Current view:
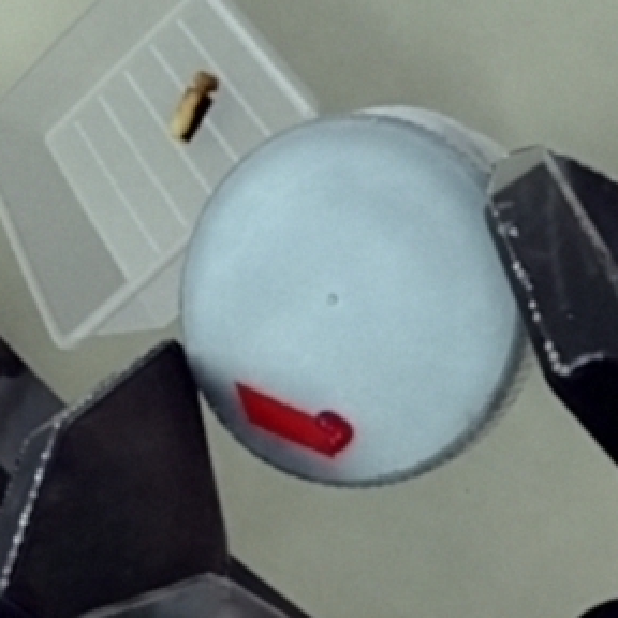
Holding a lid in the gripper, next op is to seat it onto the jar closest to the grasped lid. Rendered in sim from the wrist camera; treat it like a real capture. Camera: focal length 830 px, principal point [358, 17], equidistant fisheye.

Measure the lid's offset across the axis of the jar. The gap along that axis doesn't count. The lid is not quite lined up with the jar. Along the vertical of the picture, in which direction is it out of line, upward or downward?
Downward

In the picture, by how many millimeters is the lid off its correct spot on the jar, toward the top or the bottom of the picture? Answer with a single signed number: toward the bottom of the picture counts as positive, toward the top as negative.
+9.6 mm

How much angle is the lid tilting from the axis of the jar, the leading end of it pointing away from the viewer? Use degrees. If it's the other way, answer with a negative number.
-5

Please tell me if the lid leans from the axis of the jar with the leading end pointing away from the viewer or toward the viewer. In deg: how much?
5 degrees toward

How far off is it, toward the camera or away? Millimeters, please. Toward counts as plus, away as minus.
+6.0 mm

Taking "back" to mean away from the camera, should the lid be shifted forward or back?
back

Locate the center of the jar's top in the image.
[378, 239]

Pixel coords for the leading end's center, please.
[362, 300]

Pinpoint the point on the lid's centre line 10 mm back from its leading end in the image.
[330, 299]

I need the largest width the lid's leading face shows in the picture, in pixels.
358

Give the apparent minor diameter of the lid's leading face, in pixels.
335

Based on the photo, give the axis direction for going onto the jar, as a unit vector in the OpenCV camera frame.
[0.32, 0.37, 0.87]

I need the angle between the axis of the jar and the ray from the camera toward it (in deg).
19

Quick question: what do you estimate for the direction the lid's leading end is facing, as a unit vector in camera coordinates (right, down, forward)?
[0.41, 0.32, 0.86]

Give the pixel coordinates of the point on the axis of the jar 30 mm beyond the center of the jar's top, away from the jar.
[308, 210]

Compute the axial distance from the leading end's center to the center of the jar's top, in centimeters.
1.70

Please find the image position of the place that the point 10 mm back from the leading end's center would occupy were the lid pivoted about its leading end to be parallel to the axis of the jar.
[337, 296]

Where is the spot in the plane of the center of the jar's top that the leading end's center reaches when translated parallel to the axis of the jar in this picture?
[396, 306]
